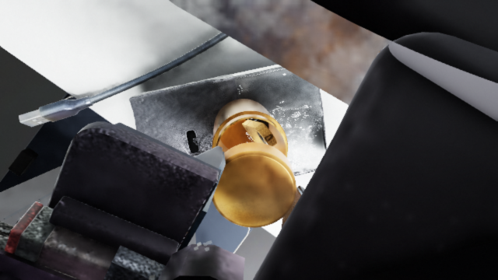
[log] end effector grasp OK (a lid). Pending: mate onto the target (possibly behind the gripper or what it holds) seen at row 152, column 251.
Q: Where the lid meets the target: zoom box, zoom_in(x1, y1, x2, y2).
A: zoom_in(160, 80, 360, 280)
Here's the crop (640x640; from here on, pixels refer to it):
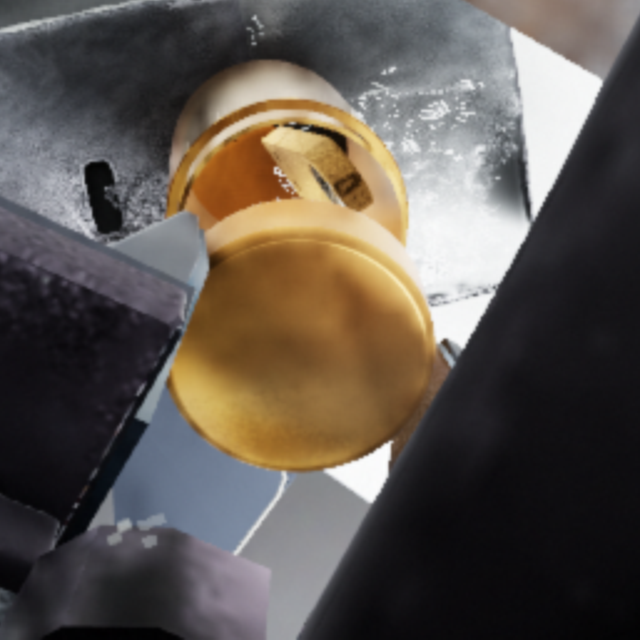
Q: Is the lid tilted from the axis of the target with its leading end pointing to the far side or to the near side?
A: Near side
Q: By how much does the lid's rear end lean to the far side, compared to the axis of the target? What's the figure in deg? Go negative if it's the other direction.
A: 8
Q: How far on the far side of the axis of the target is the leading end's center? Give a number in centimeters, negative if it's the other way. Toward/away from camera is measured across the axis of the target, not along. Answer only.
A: 0.97
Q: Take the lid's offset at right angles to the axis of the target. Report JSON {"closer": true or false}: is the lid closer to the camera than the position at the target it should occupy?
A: {"closer": false}
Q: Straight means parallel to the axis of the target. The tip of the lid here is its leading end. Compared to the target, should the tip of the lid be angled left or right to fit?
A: Left.
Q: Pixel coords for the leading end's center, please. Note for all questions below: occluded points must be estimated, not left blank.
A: (297, 319)
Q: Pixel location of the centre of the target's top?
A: (292, 232)
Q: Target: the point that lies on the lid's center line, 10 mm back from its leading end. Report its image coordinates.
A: (298, 357)
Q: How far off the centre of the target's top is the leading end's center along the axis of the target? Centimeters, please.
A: Can't tell exactly when looking along the axis: about 0.00 to 1.00 cm. A look from the side would settle it.
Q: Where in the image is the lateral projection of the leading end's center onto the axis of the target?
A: (296, 243)
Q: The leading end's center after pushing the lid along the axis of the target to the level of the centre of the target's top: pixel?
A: (293, 306)
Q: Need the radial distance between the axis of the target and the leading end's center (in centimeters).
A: 1.00 cm
